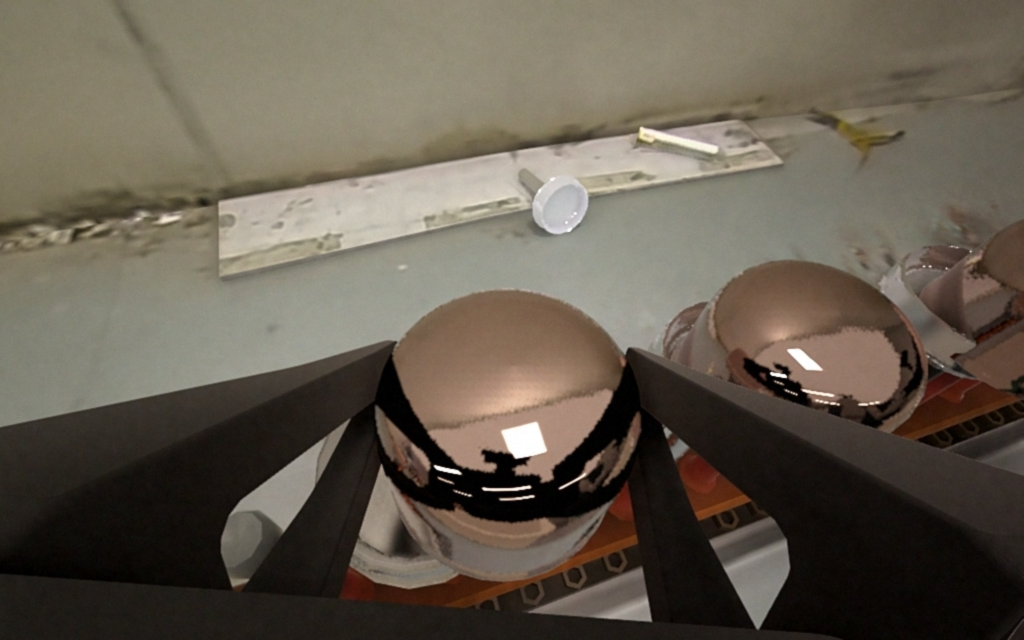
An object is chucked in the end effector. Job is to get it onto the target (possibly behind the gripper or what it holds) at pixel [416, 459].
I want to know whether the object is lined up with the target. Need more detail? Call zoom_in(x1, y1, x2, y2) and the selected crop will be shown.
zoom_in(220, 90, 770, 640)
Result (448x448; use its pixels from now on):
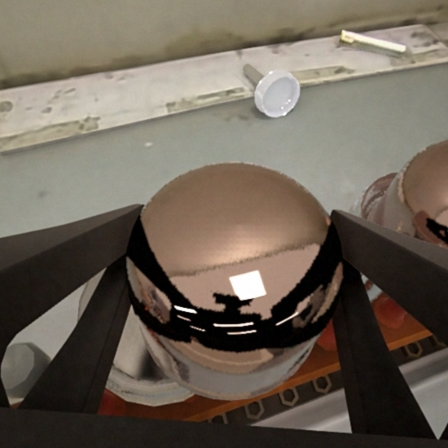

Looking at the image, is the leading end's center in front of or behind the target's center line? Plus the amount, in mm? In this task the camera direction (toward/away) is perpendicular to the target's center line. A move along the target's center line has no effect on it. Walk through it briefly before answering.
Leading end at [230, 297], target at [160, 301]
Gap along the axis ≈ 4.4 mm
Pushed straight on, it lands at [229, 302]
Its miss has a component of 13.2 px toward the viewer
Scale that way ≈ 3.08 px/mm
Offset = 13.2 / 3.08 = 4.3 mm
Final answer: 4.3 mm in front

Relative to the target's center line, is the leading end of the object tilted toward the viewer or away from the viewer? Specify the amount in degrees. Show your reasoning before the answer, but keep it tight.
If it were straight, the object would be seen about 20° from end-on
It's seen about 21° from end-on
Its back end leans 21 - 20 = 1° away from the viewer, so its leading end points toward the viewer
Final answer: 1 degree toward
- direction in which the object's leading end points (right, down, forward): [-0.06, 0.61, 0.79]
